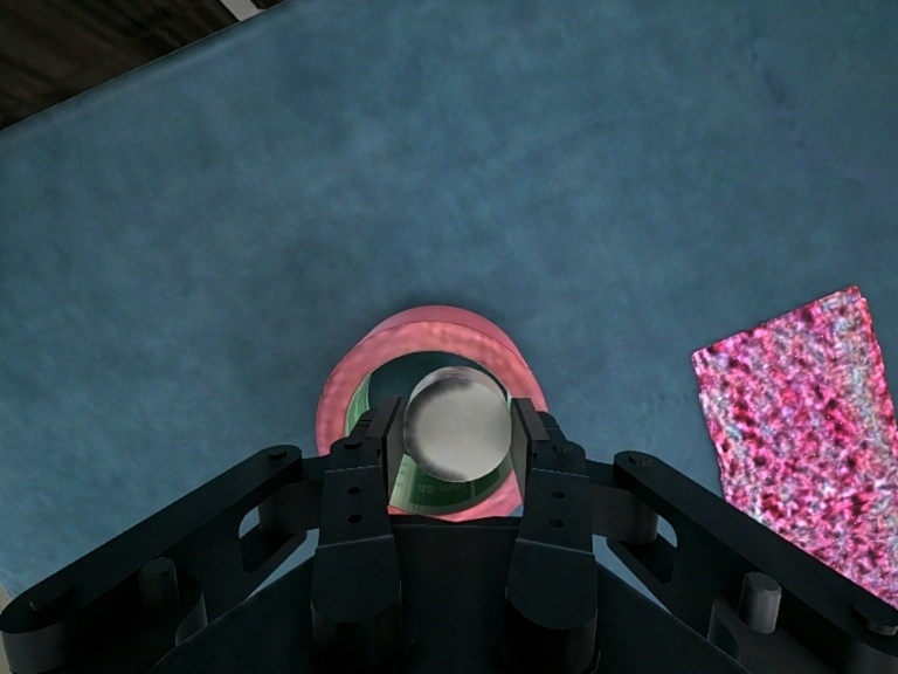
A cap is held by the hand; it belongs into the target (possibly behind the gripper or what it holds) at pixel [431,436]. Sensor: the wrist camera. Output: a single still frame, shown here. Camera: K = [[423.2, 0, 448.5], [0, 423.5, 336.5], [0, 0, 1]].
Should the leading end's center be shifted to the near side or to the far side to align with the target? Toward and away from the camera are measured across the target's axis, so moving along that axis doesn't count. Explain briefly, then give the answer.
Leading end at (457, 413), target at (431, 436)
Gap along the axis ≈ 4.9 mm
Pushed straight in, it lands at (457, 409)
Its miss has a component of 29.5 px to the near side
Scale that way ≈ 2.22 px/mm
Offset = 29.5 / 2.22 = 13.3 mm
Answer: far side
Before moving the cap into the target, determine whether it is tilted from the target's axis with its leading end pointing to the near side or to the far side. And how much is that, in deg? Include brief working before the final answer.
Leading end at (457, 413)
10 mm back along its center line: (457, 423)
If it were straight, that would be at (457, 423)
The difference has a component of 0.3 px to the near side
At about 2.44 px/mm, that's 0.3 / 2.44 = 0.1 mm
Its back end leans asin(0.1 / 10) = 1° that way, so its leading end points to the far side
Answer: far side, 1°
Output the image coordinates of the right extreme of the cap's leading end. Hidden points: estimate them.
(507, 417)
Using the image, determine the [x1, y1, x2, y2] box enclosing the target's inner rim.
[343, 350, 520, 515]
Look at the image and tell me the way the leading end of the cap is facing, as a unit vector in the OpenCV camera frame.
[0.02, -0.19, 0.98]
